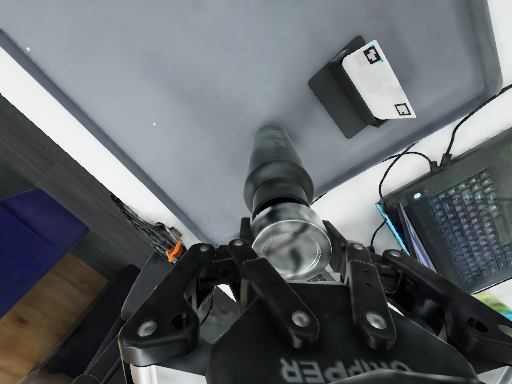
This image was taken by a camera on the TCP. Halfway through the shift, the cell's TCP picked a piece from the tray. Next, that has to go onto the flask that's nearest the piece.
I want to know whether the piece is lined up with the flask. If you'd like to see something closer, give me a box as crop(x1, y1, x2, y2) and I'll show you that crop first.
crop(220, 160, 330, 270)
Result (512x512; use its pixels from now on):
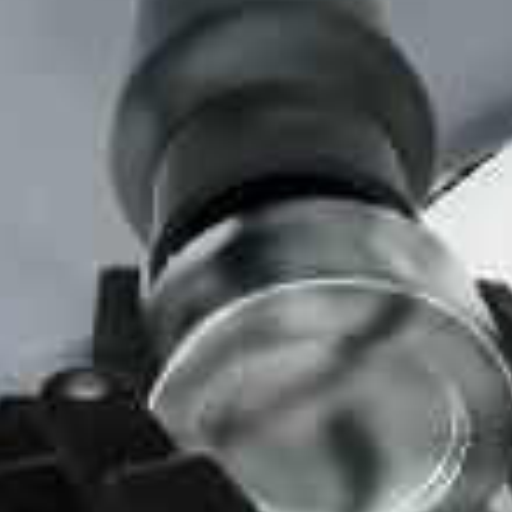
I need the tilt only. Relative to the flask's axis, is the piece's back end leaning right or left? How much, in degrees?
right, 3°
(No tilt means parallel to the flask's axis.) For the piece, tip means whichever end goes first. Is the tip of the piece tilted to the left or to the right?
The tip is tilted to the left.
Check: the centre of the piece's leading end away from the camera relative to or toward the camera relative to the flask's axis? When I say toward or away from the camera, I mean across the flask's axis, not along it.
away
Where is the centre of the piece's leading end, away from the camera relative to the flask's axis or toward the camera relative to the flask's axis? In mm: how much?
away, 4.5 mm
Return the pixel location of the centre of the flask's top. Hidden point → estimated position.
x=290, y=281
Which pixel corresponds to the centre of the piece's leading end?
x=306, y=347
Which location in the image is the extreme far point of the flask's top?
x=307, y=390
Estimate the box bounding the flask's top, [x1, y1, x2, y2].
[149, 156, 432, 390]
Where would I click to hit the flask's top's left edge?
x=150, y=301
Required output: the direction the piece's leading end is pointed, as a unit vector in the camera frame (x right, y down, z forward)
[-0.02, -0.45, 0.89]
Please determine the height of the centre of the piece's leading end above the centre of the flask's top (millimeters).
12.6 mm
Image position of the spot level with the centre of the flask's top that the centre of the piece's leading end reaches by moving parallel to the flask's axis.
x=299, y=301
